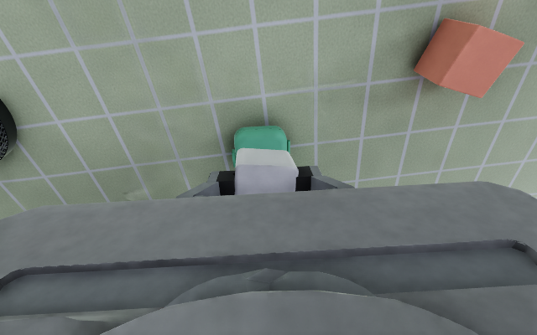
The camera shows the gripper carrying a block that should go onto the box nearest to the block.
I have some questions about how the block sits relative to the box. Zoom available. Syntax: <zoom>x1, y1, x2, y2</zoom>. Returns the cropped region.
<zoom>160, 60, 360, 260</zoom>
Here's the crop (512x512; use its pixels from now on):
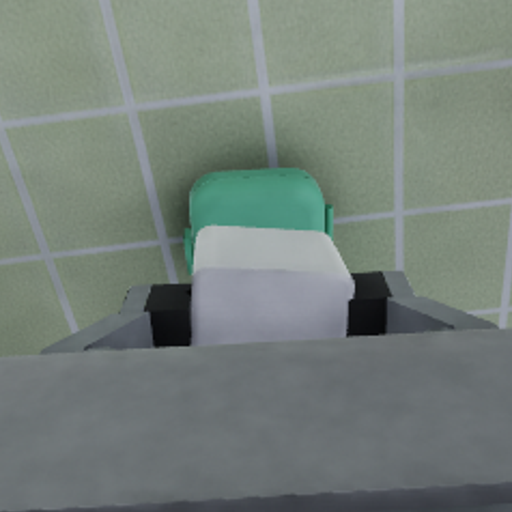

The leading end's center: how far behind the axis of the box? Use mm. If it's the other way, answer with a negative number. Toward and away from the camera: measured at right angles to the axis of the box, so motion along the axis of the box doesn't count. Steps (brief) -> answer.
Leading end at (261, 285), box at (261, 263)
Gap along the axis ≈ 32.3 mm
Pushed straight on, it lands at (256, 218)
Its miss has a component of 44.7 px toward the viewer
Scale that way ≈ 2.79 px/mm
Offset = 44.7 / 2.79 = 16.0 mm
Answer: -16.0

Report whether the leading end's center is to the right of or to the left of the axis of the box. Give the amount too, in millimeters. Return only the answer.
left, 0.7 mm

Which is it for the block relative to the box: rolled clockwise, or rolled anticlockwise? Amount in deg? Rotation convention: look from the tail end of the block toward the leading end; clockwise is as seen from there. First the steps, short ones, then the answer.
Across its leading end, its midline runs from (195, 281) to (325, 289)
Matched to the box, that would run from (195, 289) to (326, 282)
So it's rolled about 7° clockwise
Answer: clockwise, 7°

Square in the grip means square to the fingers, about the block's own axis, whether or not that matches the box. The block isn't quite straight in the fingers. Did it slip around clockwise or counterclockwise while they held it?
It slipped around clockwise, 7 degrees.

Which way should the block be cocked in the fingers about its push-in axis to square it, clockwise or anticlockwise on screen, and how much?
anticlockwise, 7°

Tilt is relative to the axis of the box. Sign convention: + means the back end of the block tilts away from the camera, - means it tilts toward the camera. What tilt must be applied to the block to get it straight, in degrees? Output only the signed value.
+11
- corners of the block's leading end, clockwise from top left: (197, 221), (333, 230), (318, 344), (193, 337)
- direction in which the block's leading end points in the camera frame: [-0.03, -0.43, 0.90]
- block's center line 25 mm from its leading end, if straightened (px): (265, 353)
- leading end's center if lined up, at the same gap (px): (266, 333)
